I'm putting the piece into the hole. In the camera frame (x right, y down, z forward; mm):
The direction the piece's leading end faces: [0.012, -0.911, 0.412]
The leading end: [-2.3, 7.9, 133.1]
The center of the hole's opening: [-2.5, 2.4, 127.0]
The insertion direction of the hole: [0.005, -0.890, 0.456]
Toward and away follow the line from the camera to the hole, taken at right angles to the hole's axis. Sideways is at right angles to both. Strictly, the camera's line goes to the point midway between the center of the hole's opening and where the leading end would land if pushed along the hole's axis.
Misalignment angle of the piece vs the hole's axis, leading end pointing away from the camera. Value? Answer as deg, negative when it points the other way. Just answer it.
-3
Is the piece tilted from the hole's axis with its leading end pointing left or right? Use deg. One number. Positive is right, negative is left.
0
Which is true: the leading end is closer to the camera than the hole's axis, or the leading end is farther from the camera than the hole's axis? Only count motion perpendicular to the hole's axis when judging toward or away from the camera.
farther
